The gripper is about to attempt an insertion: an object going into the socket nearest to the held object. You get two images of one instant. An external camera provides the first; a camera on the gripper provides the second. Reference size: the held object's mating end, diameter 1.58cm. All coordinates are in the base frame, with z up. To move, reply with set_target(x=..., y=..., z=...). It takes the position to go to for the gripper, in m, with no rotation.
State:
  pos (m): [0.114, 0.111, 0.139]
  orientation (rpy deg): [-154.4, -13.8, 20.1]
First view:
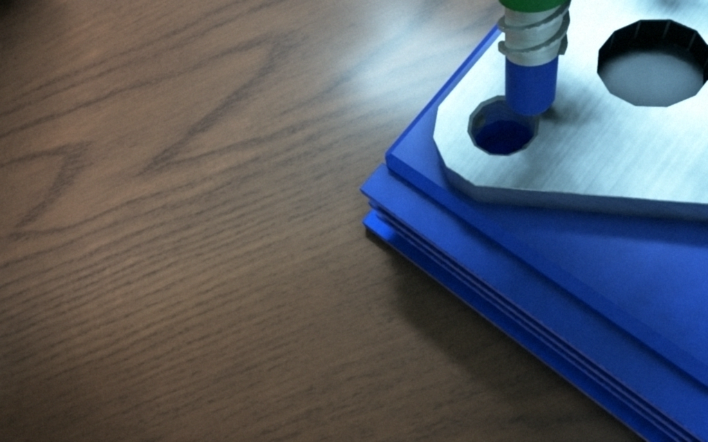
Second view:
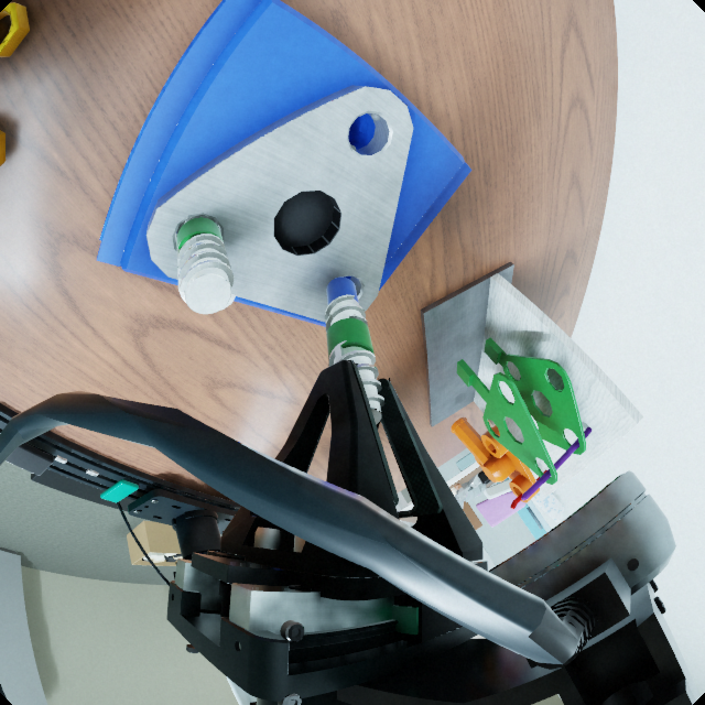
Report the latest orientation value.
[-154.4, -13.8, 20.1]
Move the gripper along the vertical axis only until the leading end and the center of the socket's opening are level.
set_target(x=0.114, y=0.111, z=0.135)
